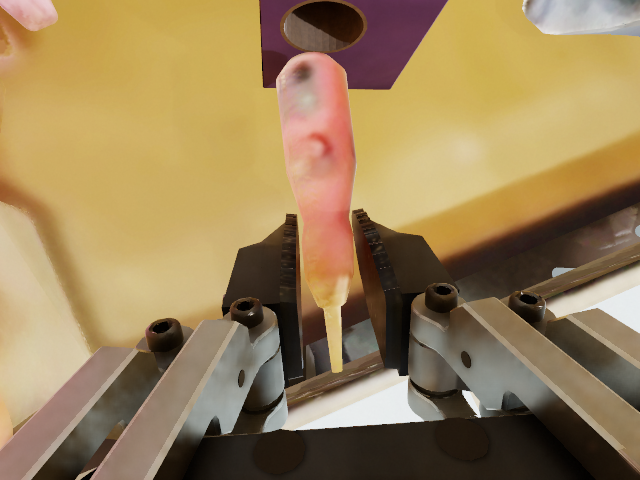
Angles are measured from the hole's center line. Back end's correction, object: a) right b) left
b
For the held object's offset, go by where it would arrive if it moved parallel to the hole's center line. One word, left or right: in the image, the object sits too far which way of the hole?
left
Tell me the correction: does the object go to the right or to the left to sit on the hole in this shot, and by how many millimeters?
To the right, 4.7 millimeters
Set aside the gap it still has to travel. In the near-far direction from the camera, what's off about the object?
It's too far from the camera.
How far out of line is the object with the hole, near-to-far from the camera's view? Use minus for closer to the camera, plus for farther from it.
+3.9 mm
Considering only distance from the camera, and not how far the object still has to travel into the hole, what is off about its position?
It is too far from the camera
